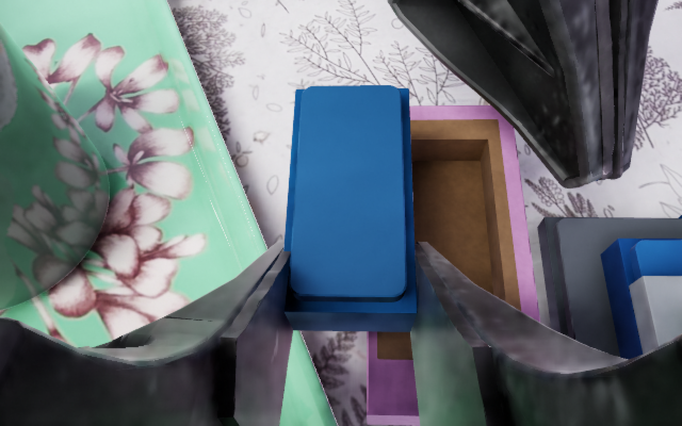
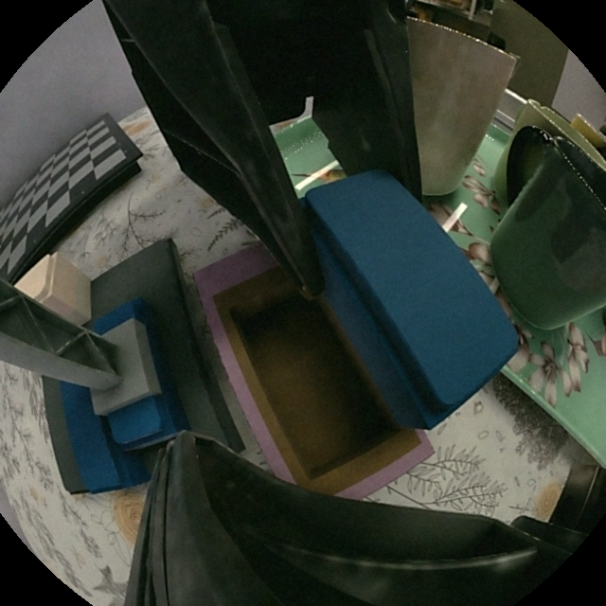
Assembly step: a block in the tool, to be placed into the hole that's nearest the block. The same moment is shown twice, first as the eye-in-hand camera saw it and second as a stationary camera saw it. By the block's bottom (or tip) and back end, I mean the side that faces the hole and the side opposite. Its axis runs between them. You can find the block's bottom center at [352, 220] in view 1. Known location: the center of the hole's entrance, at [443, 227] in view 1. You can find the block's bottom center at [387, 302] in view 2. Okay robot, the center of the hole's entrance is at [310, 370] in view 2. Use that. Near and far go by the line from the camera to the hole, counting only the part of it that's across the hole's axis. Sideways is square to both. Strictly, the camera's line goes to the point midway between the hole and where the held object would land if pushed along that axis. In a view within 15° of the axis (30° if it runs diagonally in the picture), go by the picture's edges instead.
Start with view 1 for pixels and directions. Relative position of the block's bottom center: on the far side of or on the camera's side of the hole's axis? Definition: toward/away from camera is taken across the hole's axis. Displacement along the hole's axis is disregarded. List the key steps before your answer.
Bottom at [352, 220], hole at [443, 227]
Gap along the axis ≈ 15.7 mm
Pushed straight in, it lands at [353, 241]
Its miss has a component of 24.7 px towards the camera
Scale that way ≈ 2.92 px/mm
Offset = 24.7 / 2.92 = 8.5 mm
So: camera's side
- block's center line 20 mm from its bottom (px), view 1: [349, 188]
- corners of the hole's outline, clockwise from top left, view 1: [388, 139], [488, 139], [509, 332], [391, 331]
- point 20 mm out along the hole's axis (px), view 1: [452, 198]
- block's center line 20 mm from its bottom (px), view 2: [410, 267]
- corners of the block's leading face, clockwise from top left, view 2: [292, 244], [371, 213], [478, 365], [398, 426]
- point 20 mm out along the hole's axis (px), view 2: [310, 358]
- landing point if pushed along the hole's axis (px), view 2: [375, 320]
